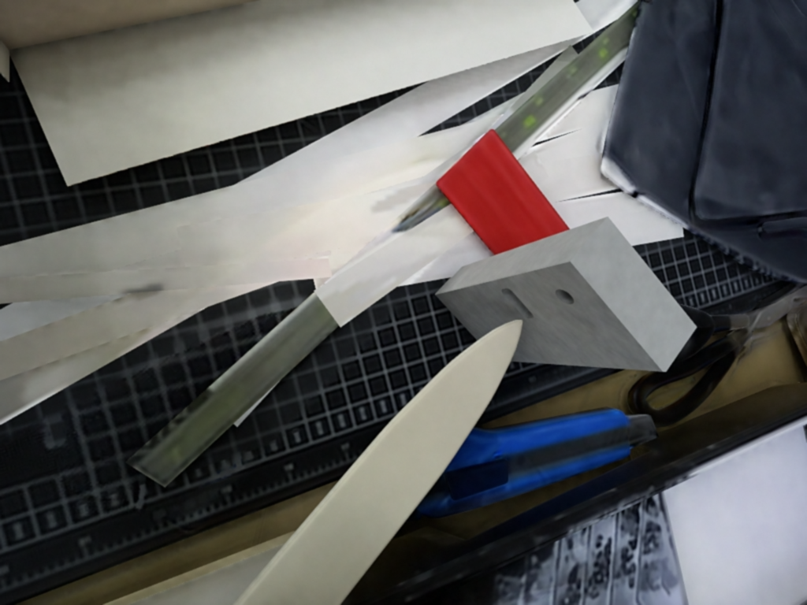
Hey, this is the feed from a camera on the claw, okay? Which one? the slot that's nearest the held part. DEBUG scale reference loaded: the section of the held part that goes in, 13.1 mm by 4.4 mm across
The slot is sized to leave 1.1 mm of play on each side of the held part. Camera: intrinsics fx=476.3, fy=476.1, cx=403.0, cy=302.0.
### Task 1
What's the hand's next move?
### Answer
Move the held part 4.8 mm to the left and 3.5 mm nearer to the camera. Then guide it straight in.
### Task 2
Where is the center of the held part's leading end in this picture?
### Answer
(520, 320)
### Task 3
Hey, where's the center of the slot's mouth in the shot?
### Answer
(517, 303)
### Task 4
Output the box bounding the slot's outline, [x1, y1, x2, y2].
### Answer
[501, 288, 533, 318]
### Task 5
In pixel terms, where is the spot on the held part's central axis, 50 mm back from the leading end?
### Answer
(435, 423)
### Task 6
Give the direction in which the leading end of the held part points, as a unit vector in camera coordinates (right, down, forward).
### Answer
[0.65, -0.69, 0.31]
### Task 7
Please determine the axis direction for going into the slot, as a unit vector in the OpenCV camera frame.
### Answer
[0.66, -0.69, 0.29]
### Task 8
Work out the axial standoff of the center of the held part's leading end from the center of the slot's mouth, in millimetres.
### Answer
2.9 mm
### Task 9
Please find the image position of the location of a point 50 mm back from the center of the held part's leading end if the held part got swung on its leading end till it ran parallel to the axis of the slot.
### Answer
(434, 422)
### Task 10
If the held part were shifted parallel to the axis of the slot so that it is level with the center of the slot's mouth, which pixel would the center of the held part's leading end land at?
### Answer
(525, 314)
